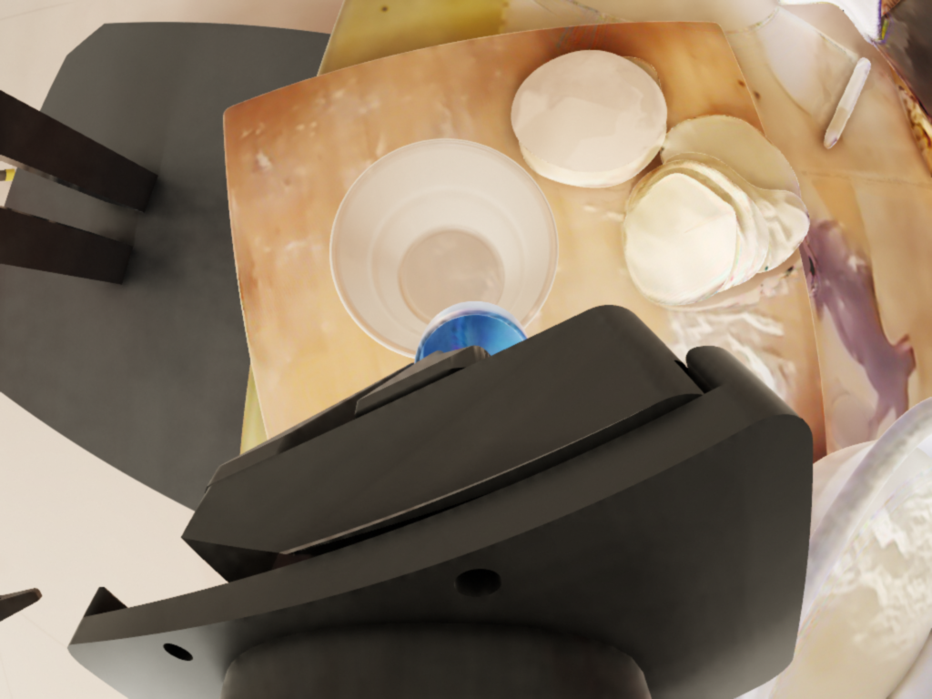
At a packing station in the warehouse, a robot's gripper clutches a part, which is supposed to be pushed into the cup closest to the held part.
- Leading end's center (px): (474, 355)
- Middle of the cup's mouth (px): (442, 244)
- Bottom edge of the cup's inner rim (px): (442, 358)
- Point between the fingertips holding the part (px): (434, 376)
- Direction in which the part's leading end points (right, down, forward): [0.02, -0.30, 0.95]

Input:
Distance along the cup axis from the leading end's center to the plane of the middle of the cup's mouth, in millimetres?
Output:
Hard to tell from nearly end-on: probably 0 to 13 mm. A side view would settle it.
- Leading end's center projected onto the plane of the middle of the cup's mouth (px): (474, 355)

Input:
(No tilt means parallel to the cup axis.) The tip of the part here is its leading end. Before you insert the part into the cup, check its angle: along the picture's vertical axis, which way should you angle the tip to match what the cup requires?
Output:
Down

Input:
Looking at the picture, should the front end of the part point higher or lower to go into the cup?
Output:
lower

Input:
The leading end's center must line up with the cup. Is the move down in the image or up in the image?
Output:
Up

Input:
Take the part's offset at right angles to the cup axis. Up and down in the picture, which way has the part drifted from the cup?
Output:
Down
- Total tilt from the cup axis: 17.1°
